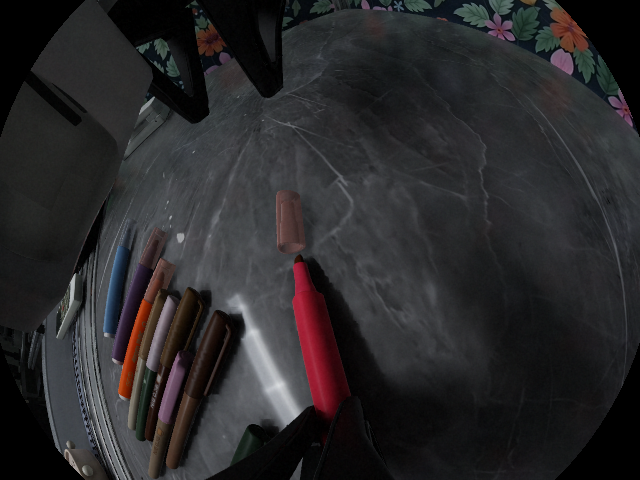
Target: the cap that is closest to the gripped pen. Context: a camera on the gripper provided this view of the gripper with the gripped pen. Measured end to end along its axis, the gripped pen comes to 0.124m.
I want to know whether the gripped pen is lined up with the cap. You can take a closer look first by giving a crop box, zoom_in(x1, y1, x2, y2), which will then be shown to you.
zoom_in(250, 230, 350, 330)
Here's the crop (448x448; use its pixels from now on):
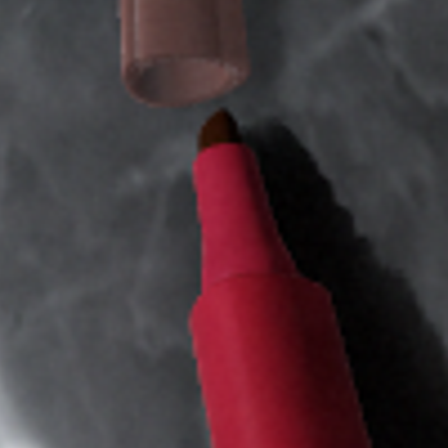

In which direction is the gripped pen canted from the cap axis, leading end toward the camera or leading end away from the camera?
away

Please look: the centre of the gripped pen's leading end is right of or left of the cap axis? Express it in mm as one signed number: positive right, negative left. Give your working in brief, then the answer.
Leading end at [216, 110], cap at [182, 80]
Gap along the axis ≈ 4.2 mm
Pushed straight in, it lands at [214, 79]
Its miss has a component of 31.9 px right
Scale that way ≈ 8.22 px/mm
Offset = 31.9 / 8.22 = 3.9 mm
Answer: 3.9

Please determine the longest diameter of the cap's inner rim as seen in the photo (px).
88 px

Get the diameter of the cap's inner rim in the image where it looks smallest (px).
38 px

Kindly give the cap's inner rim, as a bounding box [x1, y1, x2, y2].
[138, 60, 226, 99]

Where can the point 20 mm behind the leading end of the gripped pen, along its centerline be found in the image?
[247, 253]

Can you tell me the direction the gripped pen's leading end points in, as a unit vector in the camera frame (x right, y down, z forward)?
[-0.22, -0.74, 0.64]

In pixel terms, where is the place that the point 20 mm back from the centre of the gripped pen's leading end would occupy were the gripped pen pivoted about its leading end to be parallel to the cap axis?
[233, 271]

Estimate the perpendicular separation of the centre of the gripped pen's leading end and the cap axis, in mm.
3.9 mm

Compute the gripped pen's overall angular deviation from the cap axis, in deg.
15 degrees
